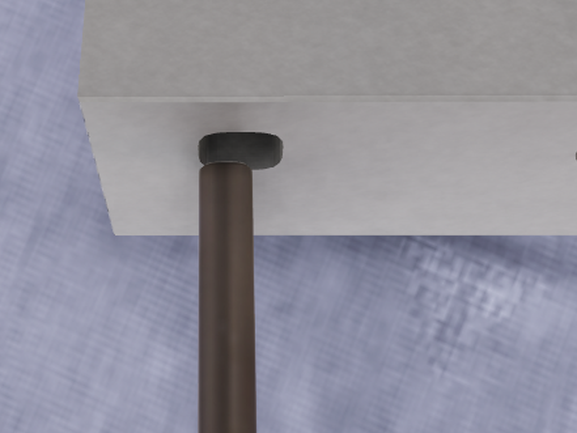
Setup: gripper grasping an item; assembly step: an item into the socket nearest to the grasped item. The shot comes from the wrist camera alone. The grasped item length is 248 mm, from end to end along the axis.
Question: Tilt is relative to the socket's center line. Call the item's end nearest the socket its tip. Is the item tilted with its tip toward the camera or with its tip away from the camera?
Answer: It's tilted 4° with its tip toward the camera.
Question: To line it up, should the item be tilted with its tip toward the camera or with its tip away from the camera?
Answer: Tilt it 4° with its tip away from the camera.
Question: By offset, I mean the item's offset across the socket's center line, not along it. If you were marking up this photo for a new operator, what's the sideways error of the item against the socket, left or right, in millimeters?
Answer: Left, 1.8 mm
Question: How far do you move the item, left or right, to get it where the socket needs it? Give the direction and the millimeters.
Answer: 1.8 mm right
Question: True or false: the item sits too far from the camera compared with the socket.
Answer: True
